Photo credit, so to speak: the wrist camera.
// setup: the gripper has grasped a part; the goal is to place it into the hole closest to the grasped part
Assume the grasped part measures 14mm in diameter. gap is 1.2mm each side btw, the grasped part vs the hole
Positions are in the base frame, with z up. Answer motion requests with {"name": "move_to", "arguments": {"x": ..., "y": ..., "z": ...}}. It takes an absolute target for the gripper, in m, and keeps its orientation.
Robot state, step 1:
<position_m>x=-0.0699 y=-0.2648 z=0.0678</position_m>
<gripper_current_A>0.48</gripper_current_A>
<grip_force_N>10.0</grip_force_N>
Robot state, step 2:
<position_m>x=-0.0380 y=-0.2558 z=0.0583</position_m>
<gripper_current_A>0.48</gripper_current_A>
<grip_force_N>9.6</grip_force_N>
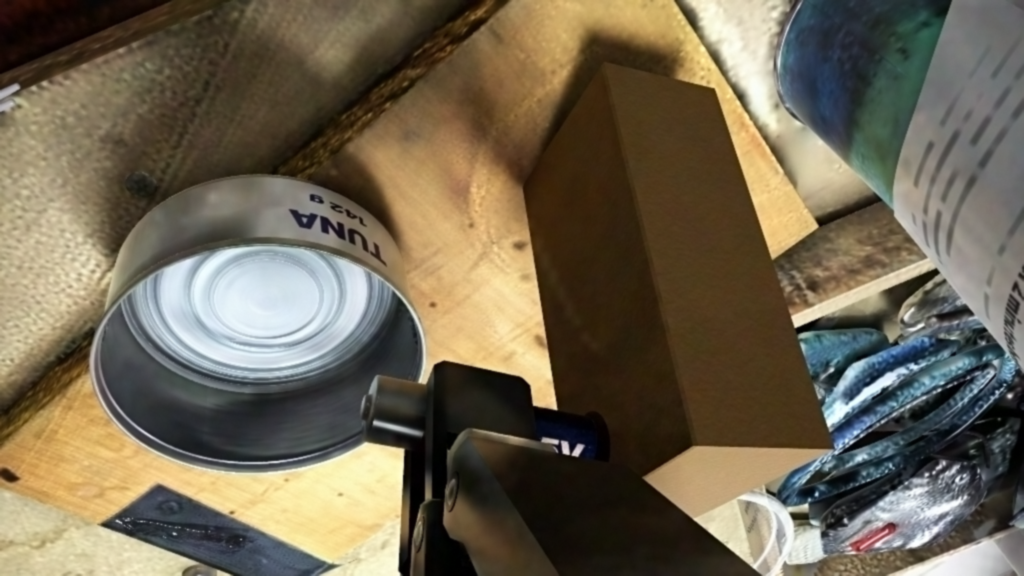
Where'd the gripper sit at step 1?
x=-0.0699 y=-0.2648 z=0.0678
